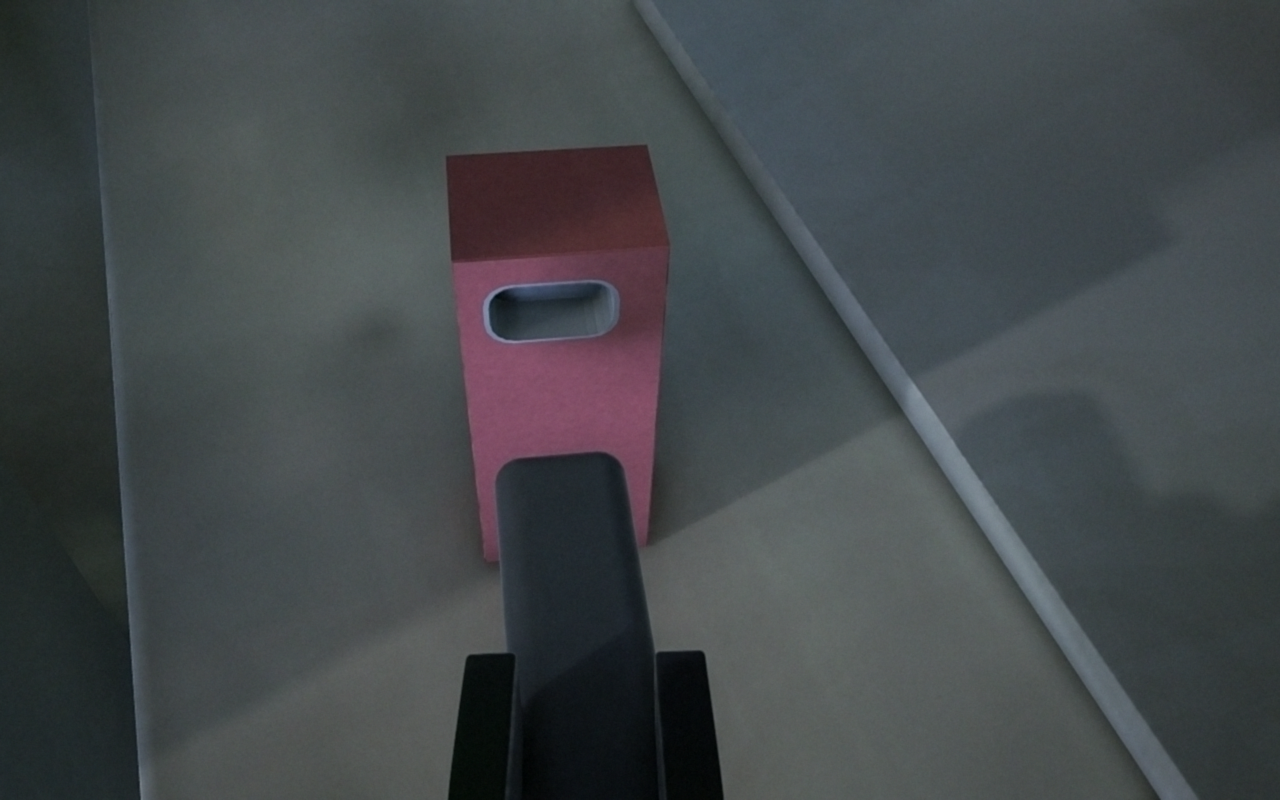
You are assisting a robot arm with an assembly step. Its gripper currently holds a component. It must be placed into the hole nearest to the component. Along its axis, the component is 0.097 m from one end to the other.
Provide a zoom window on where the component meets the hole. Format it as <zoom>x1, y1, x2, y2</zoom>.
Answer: <zoom>160, 110, 850, 800</zoom>
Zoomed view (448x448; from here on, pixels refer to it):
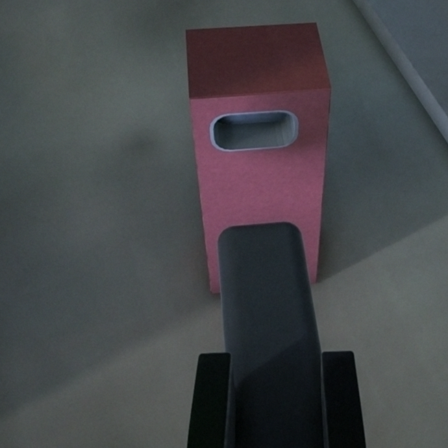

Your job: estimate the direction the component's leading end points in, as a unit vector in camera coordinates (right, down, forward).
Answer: [-0.14, -0.75, 0.65]

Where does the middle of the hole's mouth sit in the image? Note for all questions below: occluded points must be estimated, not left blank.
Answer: [254, 131]

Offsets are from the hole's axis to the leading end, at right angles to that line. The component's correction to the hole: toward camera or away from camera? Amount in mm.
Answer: Toward camera, 7.0 mm.

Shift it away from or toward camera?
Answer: Toward

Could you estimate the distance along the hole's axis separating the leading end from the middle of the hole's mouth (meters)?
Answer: 0.0332 m

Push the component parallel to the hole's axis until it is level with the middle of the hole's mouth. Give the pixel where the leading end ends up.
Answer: [248, 147]

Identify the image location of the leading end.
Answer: [258, 231]

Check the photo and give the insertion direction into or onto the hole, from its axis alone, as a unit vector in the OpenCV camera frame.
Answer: [-0.14, -0.76, 0.64]

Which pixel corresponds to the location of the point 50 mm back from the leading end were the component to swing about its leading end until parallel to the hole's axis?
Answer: [277, 394]

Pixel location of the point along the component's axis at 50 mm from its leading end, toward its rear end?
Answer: [277, 393]

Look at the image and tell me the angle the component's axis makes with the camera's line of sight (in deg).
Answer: 52°
